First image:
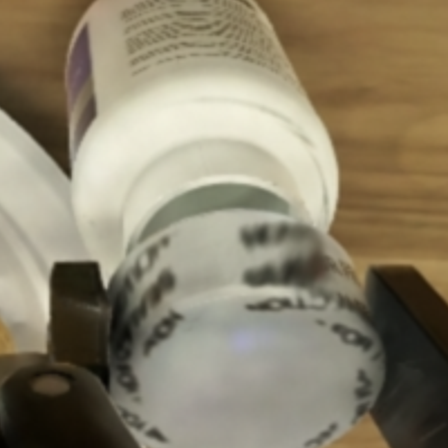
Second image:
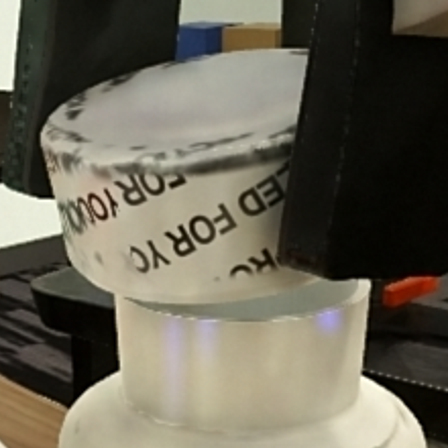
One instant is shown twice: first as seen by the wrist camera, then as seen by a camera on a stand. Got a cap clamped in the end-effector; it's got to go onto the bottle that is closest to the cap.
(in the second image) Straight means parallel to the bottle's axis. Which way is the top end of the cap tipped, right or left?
It's tipped left.
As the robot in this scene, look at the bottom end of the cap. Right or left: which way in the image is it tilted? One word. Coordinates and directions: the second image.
right
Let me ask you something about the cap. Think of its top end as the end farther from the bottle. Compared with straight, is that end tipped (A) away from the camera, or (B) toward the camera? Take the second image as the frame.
B
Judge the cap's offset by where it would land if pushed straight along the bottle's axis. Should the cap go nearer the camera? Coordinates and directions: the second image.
No
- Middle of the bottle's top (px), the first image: (223, 262)
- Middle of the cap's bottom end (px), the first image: (227, 296)
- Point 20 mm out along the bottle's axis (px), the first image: (243, 340)
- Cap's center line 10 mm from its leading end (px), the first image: (237, 346)
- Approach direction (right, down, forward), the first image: [0.01, -0.44, 0.90]
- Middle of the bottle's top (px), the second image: (239, 280)
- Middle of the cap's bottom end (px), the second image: (227, 235)
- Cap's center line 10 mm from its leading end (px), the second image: (216, 158)
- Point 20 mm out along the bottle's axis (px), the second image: (241, 118)
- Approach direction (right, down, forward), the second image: [0.05, 0.95, 0.30]
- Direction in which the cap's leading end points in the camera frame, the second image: [0.20, 0.89, 0.42]
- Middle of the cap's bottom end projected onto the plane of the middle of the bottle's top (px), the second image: (226, 284)
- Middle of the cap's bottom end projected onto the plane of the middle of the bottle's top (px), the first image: (222, 274)
